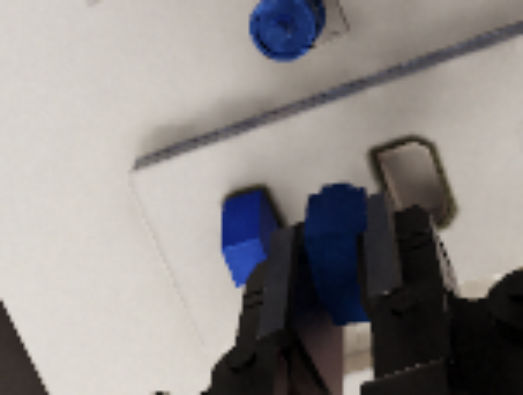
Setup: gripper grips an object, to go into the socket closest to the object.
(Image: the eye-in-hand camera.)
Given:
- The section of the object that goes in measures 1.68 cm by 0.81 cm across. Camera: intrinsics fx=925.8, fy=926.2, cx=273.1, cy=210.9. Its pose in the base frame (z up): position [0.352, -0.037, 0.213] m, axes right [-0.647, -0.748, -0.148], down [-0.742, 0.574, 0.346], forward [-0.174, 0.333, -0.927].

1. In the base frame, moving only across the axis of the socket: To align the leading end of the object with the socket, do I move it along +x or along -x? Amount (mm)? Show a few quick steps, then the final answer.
Move right ≈ 14.0 mm, along [-0.71, -0.71, 0.00]
Move farther from the camera ≈ -4.7 mm, along [-0.71, 0.71, 0.00]
x: 14.0 × -0.71 + -4.7 × -0.71 = -6.6 mm
Answer: -x, 6.6 mm
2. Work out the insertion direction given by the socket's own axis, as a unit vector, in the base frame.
[0.00, 0.00, -1.00]
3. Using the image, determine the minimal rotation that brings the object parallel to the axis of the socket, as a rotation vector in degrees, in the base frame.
[1, 8, 0]
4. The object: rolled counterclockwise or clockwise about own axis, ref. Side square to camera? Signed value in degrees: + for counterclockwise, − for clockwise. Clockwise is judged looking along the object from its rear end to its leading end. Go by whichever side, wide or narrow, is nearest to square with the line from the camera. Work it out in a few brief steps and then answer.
Across its leading end, its midline runs from (327, 219) to (364, 214)
Square to the camera, that would run from (327, 216) to (364, 217)
So it's rolled about 11° counterclockwise
Answer: 11
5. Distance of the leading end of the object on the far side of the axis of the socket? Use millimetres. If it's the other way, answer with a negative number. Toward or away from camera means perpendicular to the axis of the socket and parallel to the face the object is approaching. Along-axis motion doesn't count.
4.7
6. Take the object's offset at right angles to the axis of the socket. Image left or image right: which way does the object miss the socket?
Image left
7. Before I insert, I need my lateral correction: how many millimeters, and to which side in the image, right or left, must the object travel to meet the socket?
14.0 mm, right
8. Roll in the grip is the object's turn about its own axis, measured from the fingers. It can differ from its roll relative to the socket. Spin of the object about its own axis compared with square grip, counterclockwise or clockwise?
clockwise
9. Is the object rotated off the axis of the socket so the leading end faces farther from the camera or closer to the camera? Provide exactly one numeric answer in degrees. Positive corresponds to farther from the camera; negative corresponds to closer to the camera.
-6
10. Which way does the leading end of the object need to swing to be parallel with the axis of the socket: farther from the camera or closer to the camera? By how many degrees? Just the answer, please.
farther, 6°
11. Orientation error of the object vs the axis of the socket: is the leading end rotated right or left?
left
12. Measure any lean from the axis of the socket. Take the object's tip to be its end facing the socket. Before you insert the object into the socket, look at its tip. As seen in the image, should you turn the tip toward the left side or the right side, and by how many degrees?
The right side, 5 degrees
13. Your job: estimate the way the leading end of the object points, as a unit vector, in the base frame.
[0.14, -0.02, -0.99]
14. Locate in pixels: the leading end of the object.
(345, 217)
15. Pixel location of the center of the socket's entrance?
(414, 186)
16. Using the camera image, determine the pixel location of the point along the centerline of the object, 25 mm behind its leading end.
(345, 277)
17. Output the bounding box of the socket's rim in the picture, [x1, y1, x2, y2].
[376, 144, 448, 231]
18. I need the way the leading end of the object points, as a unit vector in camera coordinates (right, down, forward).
[0.07, -0.46, 0.89]
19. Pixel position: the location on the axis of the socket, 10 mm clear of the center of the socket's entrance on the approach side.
(413, 202)
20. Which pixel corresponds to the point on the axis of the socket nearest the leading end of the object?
(413, 204)
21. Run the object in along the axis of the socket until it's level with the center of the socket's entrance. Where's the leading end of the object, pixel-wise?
(349, 199)
